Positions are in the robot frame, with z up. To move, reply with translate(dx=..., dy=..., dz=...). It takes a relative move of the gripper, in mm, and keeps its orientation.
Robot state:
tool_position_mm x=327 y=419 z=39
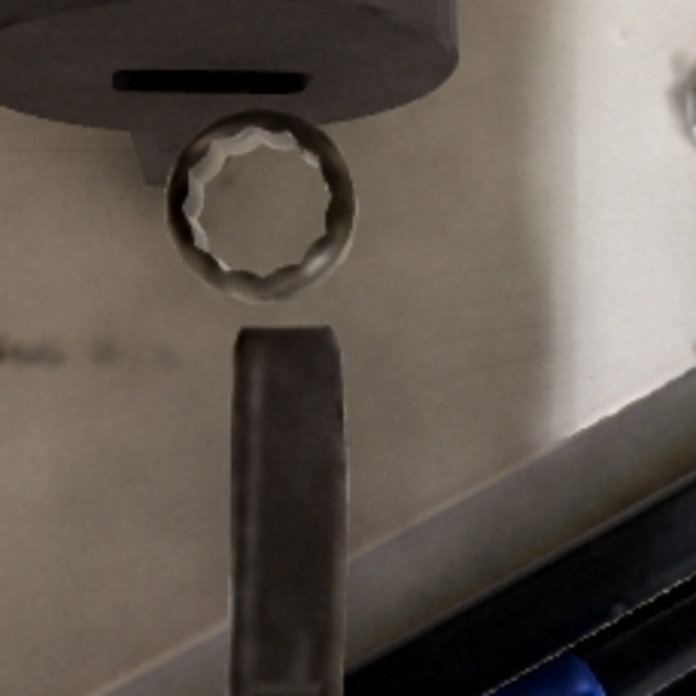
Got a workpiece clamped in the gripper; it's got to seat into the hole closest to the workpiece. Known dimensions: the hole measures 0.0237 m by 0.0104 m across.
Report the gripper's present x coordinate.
327
